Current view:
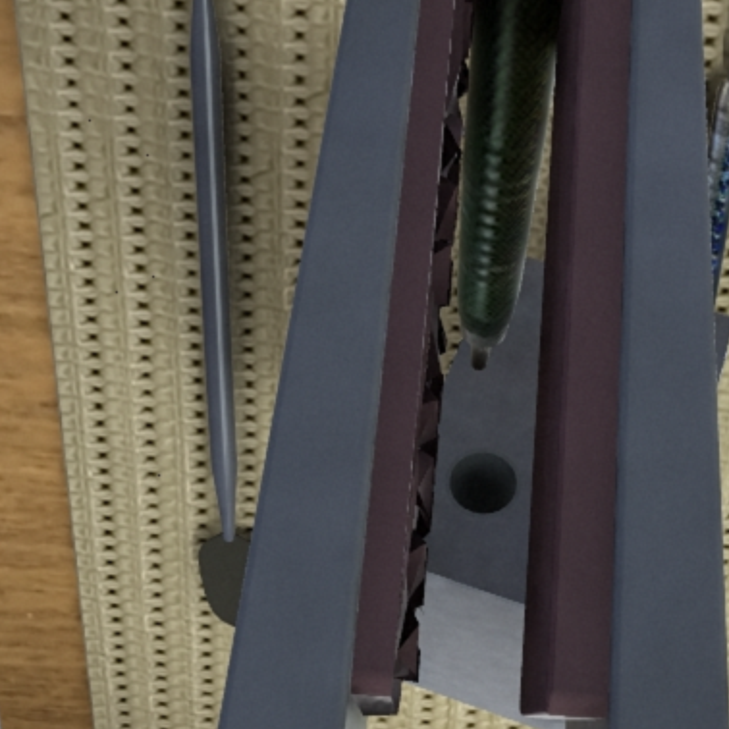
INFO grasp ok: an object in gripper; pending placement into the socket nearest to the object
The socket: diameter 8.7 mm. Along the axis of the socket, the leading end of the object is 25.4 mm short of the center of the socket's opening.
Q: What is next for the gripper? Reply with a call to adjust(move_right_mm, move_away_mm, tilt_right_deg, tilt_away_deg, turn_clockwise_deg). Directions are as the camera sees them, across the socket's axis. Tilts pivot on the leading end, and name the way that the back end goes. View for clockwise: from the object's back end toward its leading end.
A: adjust(1.5, -2.1, -1, 1, 0)
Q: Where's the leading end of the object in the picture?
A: x=478, y=365
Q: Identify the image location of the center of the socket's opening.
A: x=483, y=482
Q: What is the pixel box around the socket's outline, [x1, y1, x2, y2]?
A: [449, 452, 516, 513]
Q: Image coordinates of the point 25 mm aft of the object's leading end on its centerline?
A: x=491, y=233
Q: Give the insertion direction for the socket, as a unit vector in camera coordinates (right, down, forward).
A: [-0.04, 0.58, 0.82]
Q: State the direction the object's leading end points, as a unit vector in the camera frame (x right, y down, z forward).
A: [-0.06, 0.57, 0.82]
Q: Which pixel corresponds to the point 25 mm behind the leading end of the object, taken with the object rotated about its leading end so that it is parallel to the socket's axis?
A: x=487, y=230
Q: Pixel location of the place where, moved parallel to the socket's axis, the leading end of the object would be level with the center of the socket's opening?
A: x=472, y=466
